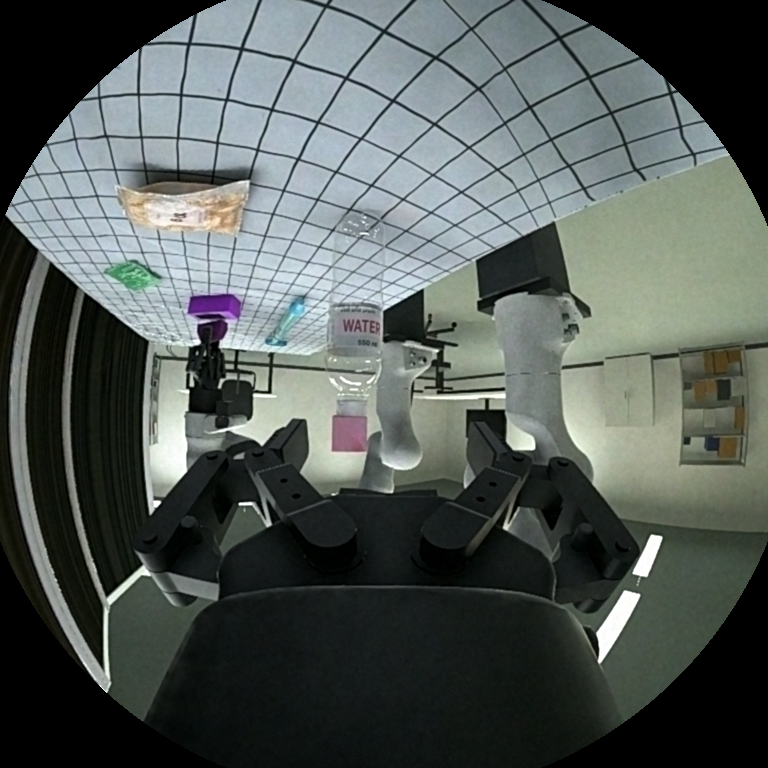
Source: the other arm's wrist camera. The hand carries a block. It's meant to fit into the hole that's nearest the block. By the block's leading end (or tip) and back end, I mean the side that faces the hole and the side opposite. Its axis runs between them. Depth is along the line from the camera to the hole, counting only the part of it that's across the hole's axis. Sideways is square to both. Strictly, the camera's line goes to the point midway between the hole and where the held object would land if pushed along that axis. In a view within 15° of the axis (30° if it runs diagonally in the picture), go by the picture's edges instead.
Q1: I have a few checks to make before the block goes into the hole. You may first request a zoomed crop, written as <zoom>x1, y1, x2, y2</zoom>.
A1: <zoom>160, 280, 260, 380</zoom>
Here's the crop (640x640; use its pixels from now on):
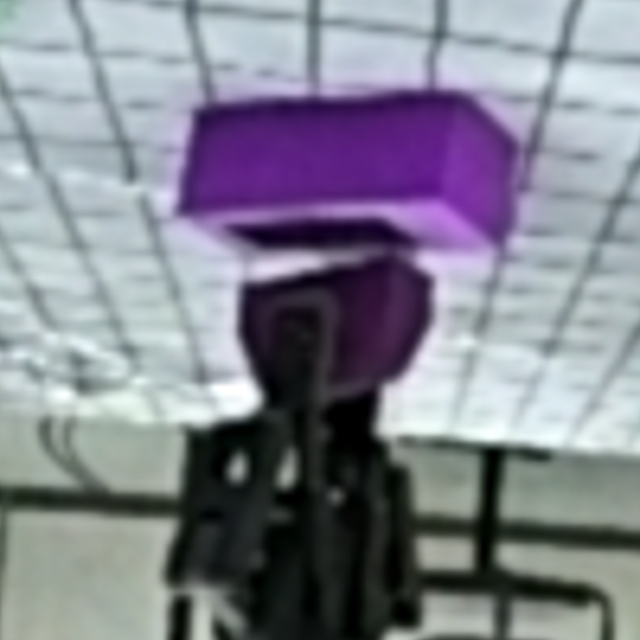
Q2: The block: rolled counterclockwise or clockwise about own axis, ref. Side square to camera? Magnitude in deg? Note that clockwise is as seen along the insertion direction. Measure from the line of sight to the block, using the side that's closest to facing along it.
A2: counterclockwise, 30°
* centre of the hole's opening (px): (319, 233)
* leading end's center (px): (336, 279)
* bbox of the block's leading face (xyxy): [236, 251, 436, 306]
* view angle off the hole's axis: 74°
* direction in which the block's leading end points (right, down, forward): [-0.11, -0.99, 0.07]
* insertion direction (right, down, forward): [0.02, -1.00, 0.08]
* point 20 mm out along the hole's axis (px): (310, 292)
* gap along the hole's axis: 14 mm
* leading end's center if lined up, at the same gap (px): (313, 275)
